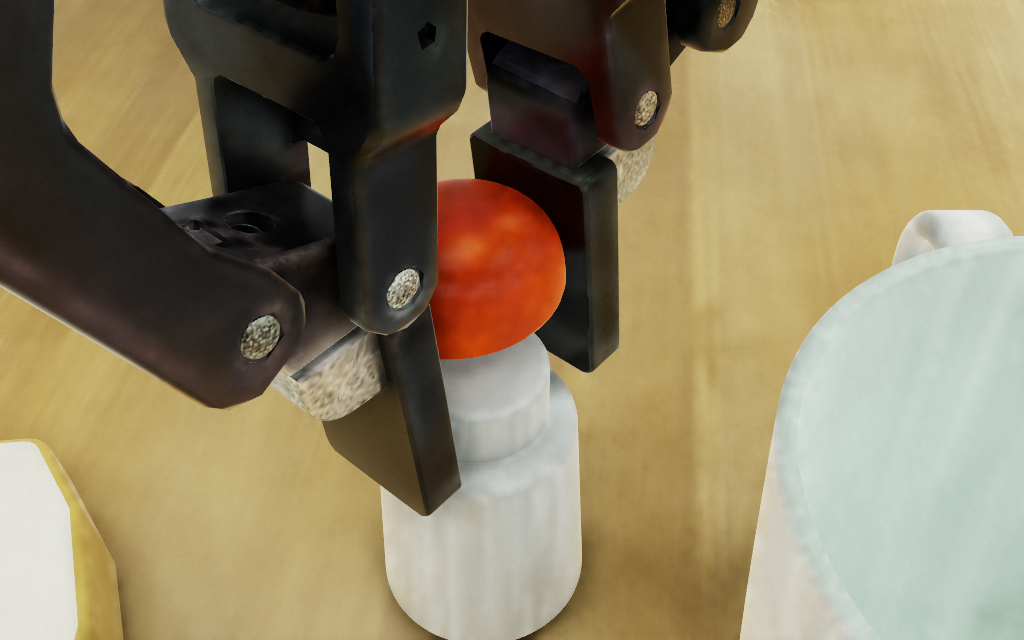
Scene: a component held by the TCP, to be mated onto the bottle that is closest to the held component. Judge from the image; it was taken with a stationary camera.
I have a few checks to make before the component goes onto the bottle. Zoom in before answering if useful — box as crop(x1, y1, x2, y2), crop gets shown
crop(250, 130, 620, 500)
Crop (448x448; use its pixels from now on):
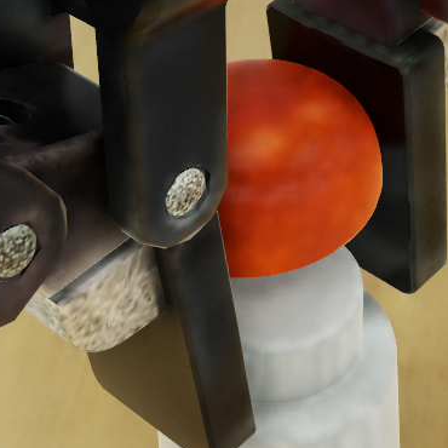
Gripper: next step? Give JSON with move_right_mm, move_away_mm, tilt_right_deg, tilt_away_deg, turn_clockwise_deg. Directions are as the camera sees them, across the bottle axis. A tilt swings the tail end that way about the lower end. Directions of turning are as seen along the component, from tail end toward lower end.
{"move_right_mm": 1.5, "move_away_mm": -3.6, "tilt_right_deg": 3, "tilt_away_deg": 0, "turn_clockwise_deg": 0}
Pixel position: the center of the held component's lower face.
(254, 188)
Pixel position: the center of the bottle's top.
(271, 280)
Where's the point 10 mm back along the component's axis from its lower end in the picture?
(244, 121)
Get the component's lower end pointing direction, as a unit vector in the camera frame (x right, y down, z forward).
[0.07, 0.72, 0.69]
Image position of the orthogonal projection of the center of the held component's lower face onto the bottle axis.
(268, 208)
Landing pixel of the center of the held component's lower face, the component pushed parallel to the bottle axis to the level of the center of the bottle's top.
(258, 259)
